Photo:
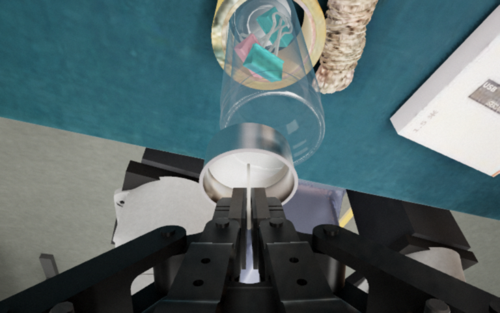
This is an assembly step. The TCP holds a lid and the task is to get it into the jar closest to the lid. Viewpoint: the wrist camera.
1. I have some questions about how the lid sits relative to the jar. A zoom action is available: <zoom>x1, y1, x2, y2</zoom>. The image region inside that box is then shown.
<zoom>140, 10, 420, 290</zoom>
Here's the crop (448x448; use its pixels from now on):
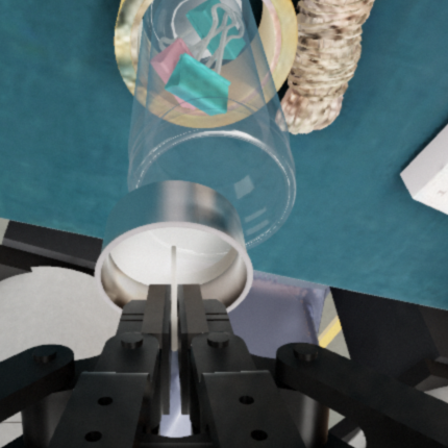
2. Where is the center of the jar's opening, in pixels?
(212, 200)
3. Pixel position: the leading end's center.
(173, 233)
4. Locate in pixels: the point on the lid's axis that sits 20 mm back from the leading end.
(173, 276)
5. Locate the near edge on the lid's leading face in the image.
(169, 180)
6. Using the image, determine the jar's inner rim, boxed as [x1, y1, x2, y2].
[138, 136, 286, 252]
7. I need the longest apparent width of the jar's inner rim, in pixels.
149
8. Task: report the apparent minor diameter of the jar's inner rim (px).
115
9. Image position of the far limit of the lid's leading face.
(177, 277)
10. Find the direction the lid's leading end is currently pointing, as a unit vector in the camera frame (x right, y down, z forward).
[-0.01, -0.70, 0.72]
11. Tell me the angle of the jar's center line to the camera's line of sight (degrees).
39.6
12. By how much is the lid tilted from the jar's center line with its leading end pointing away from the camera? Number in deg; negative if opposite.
-1.1
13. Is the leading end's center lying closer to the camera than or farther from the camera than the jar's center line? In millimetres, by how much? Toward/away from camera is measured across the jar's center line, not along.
2.1 mm farther
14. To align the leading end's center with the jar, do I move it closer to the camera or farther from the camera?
closer
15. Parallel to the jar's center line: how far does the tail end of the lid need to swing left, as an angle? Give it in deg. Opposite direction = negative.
0.4
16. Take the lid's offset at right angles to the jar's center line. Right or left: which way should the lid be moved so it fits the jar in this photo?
right
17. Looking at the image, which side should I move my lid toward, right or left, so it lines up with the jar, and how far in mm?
Right, 14.4 mm
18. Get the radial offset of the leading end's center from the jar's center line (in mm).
14.6
